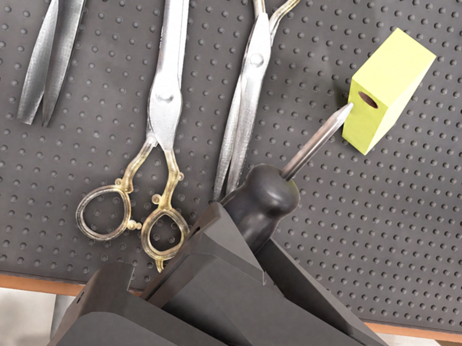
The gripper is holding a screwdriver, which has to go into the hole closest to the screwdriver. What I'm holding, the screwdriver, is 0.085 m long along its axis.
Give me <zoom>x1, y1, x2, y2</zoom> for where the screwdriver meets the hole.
<zoom>270, 40, 410, 180</zoom>
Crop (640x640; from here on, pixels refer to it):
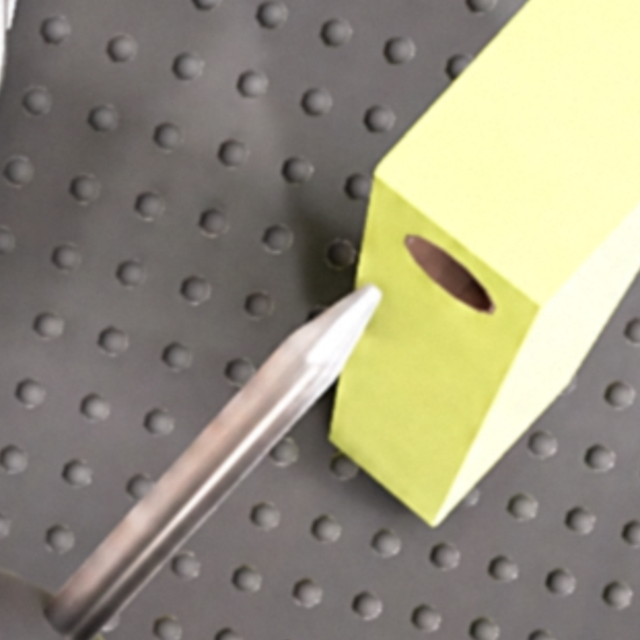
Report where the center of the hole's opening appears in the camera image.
(449,274)
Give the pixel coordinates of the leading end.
(376,287)
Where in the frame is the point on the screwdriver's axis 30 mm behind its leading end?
(121,565)
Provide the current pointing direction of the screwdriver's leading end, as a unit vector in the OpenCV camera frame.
[0.60, -0.70, -0.38]
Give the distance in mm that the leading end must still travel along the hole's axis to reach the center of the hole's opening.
5.4 mm
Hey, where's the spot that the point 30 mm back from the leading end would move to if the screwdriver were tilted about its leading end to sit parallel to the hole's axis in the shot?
(110,575)
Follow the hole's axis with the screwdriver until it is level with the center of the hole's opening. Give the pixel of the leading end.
(424,234)
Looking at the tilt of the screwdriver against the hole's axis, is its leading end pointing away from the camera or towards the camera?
towards
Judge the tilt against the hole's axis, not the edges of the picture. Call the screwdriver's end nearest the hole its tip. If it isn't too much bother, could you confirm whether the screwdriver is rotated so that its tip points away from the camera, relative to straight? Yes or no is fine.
No
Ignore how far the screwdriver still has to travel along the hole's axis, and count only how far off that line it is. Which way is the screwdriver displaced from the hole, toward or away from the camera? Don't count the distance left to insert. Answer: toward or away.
toward
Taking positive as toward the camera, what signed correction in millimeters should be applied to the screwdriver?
-3.8 mm
